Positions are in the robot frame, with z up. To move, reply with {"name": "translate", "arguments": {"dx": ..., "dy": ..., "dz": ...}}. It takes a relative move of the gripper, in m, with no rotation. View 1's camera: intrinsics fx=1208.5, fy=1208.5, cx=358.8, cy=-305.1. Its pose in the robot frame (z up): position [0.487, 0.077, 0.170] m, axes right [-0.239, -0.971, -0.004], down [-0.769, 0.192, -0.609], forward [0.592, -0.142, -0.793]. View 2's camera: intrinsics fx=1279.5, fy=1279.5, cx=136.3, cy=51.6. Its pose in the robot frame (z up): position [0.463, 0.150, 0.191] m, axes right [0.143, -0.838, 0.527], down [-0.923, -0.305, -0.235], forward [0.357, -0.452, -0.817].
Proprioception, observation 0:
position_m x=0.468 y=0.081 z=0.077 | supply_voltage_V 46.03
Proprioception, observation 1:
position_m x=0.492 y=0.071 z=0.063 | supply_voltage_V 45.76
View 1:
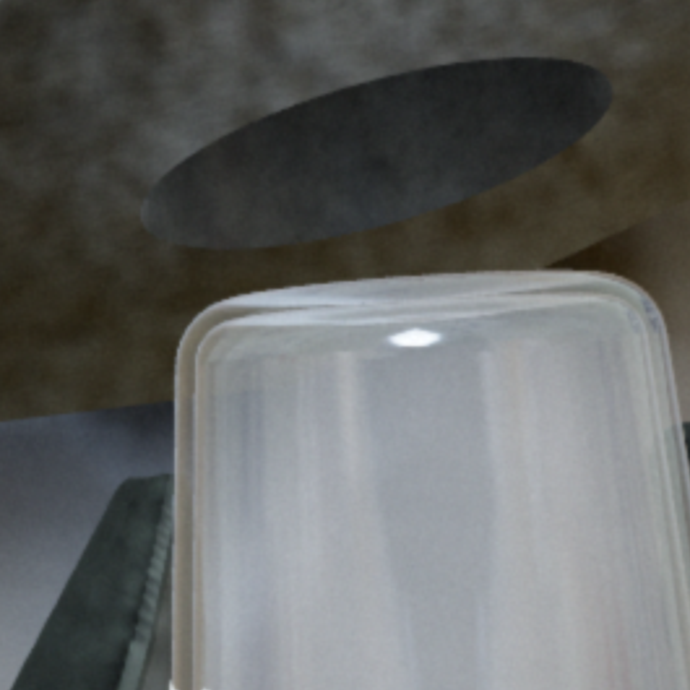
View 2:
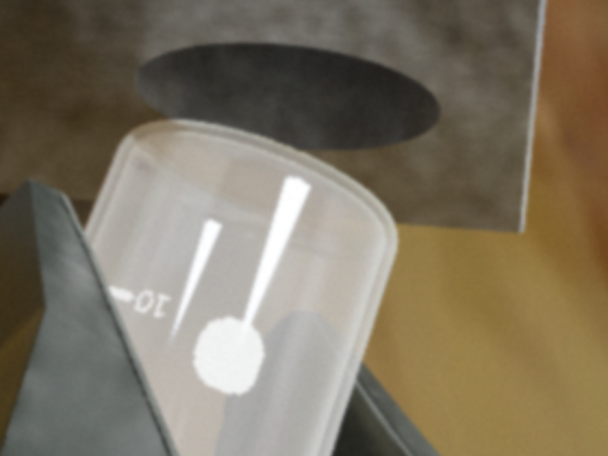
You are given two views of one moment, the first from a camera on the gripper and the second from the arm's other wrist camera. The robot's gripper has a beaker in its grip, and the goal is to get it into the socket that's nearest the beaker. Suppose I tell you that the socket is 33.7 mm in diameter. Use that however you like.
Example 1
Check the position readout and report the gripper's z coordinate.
0.063 m
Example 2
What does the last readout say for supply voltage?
45.76 V
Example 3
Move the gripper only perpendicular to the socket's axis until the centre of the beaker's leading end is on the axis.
{"name": "translate", "arguments": {"dx": 0.000, "dy": 0.000, "dz": 0.003}}
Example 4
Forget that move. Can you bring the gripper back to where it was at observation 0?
{"name": "translate", "arguments": {"dx": -0.024, "dy": 0.010, "dz": 0.014}}
